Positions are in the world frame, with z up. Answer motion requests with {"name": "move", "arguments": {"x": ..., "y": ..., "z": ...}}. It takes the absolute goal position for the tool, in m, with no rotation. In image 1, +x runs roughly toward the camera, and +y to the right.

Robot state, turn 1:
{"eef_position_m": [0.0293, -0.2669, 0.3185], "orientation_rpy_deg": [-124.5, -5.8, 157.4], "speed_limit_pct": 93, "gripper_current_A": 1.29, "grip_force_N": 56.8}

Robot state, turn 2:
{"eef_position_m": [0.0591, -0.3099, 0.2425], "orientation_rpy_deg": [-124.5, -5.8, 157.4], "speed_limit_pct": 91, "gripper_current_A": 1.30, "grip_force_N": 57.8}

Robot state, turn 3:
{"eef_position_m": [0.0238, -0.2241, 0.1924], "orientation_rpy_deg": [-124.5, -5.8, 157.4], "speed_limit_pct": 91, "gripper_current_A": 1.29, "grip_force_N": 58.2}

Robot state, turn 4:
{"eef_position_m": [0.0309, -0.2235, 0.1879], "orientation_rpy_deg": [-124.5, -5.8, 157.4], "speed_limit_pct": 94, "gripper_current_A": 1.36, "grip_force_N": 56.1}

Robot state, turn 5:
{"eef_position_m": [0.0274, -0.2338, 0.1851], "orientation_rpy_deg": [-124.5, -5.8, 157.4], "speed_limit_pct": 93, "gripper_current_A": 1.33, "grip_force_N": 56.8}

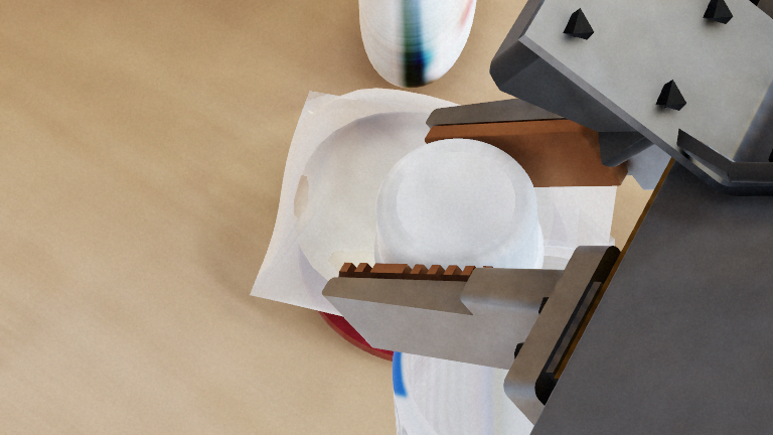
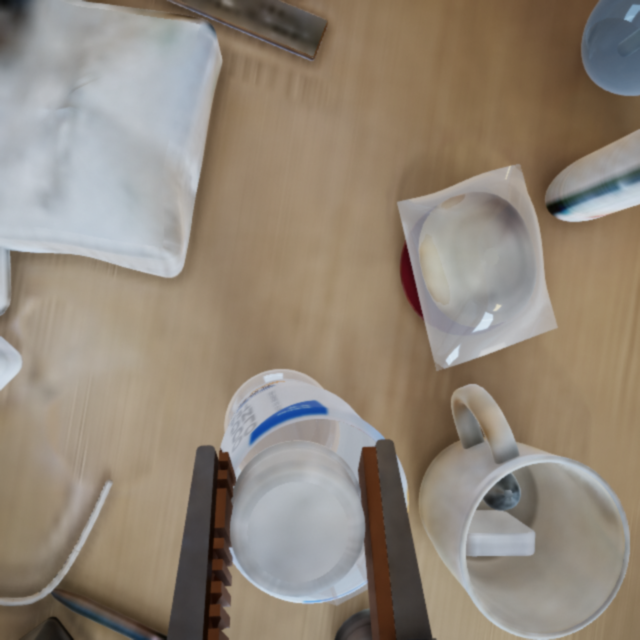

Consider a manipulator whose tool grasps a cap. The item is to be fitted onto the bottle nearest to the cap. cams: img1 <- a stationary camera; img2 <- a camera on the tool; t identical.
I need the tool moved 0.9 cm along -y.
{"name": "move", "arguments": {"x": 0.0274, "y": -0.2428, "z": 0.1851}}

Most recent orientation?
[-124.5, -5.8, 157.4]
